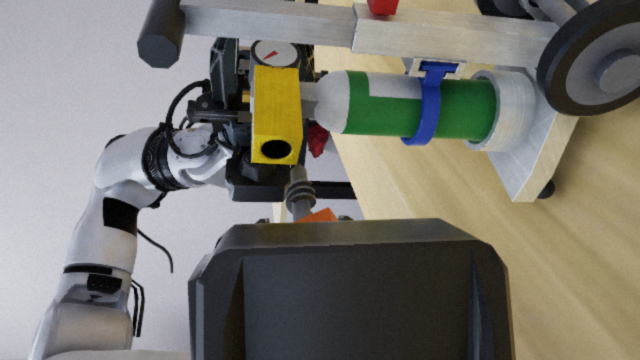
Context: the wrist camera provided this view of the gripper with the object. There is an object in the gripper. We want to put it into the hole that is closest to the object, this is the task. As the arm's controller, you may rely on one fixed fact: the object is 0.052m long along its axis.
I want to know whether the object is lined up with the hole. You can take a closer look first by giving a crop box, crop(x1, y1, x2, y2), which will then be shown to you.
crop(220, 120, 340, 240)
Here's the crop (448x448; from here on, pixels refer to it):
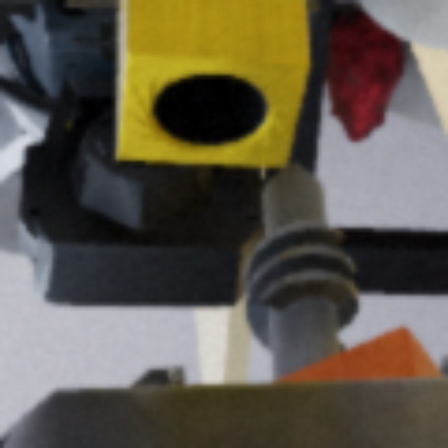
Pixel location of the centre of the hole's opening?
(209, 113)
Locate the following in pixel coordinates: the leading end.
(291, 170)
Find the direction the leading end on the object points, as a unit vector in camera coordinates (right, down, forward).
[-0.08, -0.64, 0.76]
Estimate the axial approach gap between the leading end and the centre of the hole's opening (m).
0.003 m
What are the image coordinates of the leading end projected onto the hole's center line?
(210, 134)
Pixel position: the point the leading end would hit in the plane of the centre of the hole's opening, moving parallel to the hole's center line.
(290, 150)
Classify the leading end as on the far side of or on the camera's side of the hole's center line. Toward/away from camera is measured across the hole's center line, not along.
far side
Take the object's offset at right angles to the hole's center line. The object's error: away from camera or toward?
Away from the camera.
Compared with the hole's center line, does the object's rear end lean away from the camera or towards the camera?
towards
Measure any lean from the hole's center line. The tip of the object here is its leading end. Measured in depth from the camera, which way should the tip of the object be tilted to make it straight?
Toward the camera
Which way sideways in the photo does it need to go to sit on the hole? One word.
left
